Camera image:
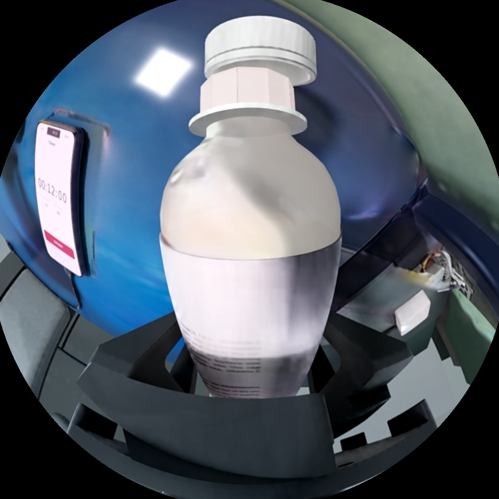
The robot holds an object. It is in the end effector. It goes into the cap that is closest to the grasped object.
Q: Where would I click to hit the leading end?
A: [247, 89]

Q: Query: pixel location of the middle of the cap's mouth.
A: [260, 75]

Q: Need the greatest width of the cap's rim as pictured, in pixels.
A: 98 px

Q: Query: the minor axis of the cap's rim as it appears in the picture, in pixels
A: 27 px

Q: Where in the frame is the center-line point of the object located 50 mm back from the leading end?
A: [250, 218]

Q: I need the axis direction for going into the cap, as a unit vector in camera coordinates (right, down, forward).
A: [0.00, -0.79, -0.61]

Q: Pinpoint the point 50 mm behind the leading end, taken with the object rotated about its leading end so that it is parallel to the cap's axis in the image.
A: [247, 208]

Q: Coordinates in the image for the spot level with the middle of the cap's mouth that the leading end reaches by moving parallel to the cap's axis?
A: [247, 76]

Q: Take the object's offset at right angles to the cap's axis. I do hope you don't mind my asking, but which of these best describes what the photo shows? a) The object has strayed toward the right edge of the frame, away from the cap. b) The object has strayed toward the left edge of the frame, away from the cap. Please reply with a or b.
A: b

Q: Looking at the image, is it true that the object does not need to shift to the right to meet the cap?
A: No

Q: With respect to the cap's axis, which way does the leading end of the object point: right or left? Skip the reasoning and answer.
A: Left

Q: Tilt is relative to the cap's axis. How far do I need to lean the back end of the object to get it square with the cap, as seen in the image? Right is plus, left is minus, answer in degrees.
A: -2°

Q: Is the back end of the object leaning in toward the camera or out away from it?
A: toward
